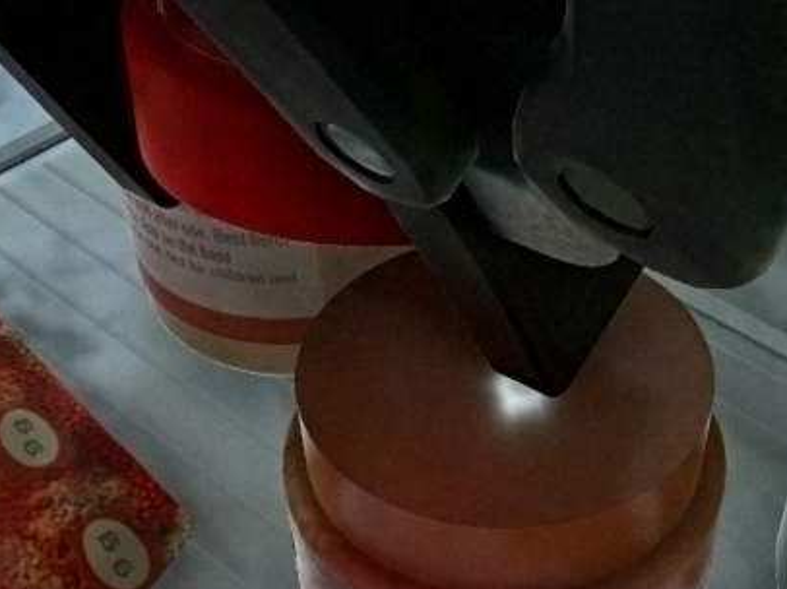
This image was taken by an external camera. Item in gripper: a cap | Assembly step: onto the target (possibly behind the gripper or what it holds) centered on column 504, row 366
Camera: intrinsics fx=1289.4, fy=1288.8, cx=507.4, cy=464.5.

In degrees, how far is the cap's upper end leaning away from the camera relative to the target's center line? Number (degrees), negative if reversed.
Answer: 8

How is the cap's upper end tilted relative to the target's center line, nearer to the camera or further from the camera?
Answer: Further

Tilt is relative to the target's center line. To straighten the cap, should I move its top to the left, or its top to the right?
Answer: Top to the left

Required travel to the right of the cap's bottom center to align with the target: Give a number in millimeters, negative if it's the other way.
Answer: 11

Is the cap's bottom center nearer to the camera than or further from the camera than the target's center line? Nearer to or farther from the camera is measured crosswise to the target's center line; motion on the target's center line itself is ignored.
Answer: Further

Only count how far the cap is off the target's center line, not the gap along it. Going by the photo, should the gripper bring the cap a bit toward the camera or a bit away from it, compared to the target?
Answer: A bit toward the camera, 18 mm.

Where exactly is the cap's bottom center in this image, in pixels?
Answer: [381, 127]

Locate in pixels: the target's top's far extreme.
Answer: [493, 234]

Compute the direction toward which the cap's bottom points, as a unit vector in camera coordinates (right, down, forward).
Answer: [-0.02, 0.76, 0.65]

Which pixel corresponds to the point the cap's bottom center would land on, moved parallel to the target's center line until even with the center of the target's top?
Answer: [391, 252]

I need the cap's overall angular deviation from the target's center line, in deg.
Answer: 8°
